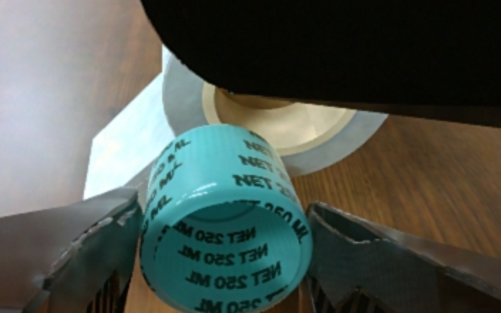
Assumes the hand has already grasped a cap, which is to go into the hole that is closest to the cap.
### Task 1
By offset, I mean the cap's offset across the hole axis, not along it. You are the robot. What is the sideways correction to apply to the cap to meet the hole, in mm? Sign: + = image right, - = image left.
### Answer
+20.1 mm
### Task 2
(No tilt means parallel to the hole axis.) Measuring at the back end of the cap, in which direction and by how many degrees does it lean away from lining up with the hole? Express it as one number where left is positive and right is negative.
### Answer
-2°
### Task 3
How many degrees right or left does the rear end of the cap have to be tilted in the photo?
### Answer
2° left.
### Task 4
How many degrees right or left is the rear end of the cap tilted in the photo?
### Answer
2° right.
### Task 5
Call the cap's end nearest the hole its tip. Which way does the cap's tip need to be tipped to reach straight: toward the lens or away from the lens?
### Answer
Toward the lens, by 12°.
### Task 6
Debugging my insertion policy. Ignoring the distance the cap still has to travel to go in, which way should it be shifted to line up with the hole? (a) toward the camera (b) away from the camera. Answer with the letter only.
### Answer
a
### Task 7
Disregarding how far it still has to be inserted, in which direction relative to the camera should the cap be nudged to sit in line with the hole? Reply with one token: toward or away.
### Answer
toward
